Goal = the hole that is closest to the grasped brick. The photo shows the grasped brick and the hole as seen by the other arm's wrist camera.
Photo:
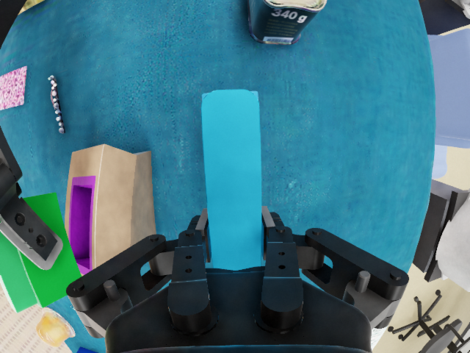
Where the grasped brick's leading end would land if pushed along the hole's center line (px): [93, 240]
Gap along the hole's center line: 29.0 mm
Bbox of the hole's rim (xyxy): [70, 184, 92, 269]

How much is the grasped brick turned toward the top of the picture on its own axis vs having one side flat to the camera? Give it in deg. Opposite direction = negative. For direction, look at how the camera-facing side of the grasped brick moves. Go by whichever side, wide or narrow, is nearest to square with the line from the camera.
-5
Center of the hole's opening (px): [79, 225]
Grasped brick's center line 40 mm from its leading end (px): [9, 258]

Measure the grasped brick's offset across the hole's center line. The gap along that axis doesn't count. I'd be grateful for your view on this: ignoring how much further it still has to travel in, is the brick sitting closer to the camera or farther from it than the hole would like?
closer

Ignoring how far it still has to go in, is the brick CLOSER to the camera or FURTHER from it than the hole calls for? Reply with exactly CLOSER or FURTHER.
CLOSER

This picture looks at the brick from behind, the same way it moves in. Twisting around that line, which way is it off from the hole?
Counterclockwise.
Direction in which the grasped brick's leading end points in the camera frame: [0.32, -0.10, 0.94]
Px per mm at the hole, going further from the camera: 0.5
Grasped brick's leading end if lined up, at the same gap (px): [48, 223]
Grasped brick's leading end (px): [60, 240]

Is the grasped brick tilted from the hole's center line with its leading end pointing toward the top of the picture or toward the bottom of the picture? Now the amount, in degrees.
Up, 16 degrees

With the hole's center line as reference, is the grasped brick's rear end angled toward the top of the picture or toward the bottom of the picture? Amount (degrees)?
Down, 16 degrees
